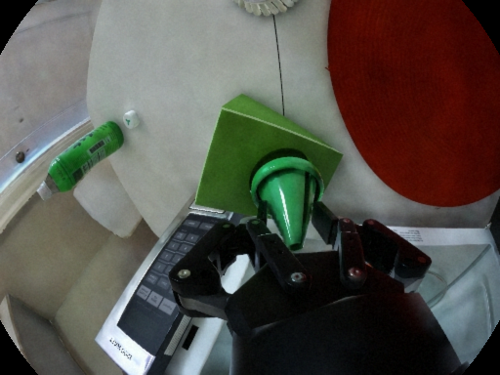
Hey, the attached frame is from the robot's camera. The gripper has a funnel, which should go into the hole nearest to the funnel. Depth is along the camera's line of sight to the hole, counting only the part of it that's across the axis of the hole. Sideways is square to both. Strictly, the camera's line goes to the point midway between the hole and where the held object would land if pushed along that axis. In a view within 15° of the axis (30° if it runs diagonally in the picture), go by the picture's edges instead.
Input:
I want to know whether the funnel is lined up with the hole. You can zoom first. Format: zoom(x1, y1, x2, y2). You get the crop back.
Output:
zoom(210, 110, 380, 280)
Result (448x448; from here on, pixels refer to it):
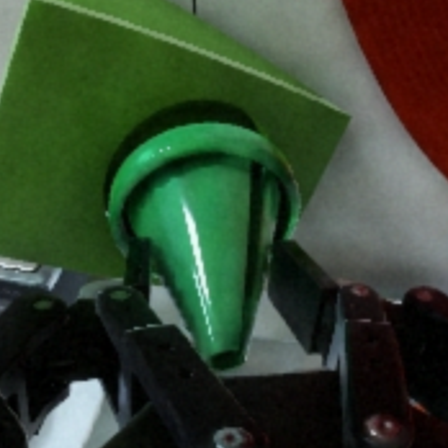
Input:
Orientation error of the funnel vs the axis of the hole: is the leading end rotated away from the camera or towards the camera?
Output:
towards
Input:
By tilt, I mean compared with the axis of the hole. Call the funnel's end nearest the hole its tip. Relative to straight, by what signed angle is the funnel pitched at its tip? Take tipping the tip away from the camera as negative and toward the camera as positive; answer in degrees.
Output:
+2°
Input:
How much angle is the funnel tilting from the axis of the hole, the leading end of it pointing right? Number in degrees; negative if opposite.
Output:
16
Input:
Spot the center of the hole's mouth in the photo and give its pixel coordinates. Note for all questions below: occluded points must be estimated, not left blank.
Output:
(193, 186)
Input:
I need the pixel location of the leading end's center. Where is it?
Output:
(203, 202)
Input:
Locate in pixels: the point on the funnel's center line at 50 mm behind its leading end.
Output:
(219, 308)
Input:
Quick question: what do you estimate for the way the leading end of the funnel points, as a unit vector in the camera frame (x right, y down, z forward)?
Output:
[0.04, -0.64, 0.76]
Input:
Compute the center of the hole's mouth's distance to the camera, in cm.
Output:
20.0 cm
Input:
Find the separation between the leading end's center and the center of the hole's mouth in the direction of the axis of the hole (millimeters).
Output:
10 mm
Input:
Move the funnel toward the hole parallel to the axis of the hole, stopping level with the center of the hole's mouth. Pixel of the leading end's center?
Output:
(194, 189)
